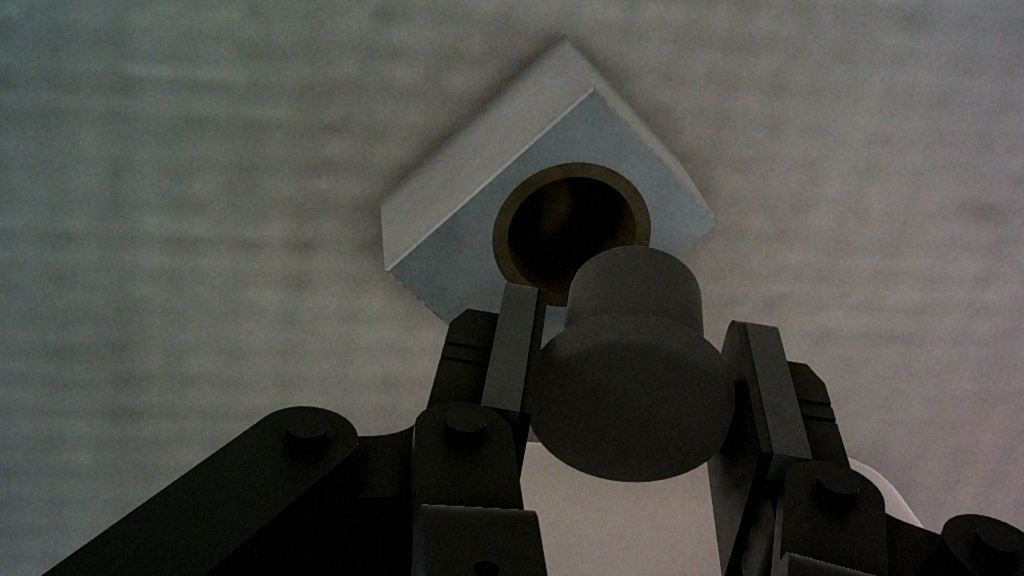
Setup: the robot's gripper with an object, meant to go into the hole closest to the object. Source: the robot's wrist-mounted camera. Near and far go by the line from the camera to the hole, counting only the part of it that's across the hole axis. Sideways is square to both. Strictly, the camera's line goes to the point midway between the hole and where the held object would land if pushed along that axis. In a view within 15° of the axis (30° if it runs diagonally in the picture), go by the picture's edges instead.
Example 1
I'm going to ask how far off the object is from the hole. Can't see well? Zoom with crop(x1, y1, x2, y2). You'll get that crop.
crop(420, 140, 760, 480)
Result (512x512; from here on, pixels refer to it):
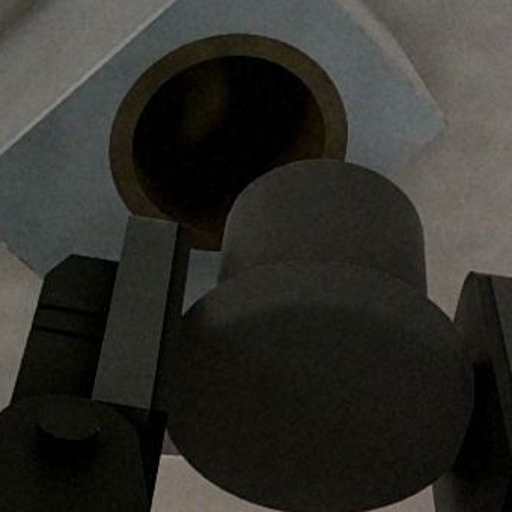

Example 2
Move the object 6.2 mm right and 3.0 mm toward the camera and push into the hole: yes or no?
No. That move goes the wrong way. Tilt the object's tail end 16° right and 6° toward the camera, pivoting on its leading end. Move the object 6.2 mm left and 3.0 mm toward the camera. Then guide it straight in.
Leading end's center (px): [324, 231]
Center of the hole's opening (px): [229, 145]
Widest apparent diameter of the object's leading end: 198 px
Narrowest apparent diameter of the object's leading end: 151 px
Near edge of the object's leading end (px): [291, 156]
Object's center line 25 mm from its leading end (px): [316, 396]
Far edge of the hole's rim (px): [261, 223]
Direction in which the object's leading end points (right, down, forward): [0.11, -0.64, 0.76]
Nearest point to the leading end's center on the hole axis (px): [261, 231]
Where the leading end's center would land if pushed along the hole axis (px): [286, 146]
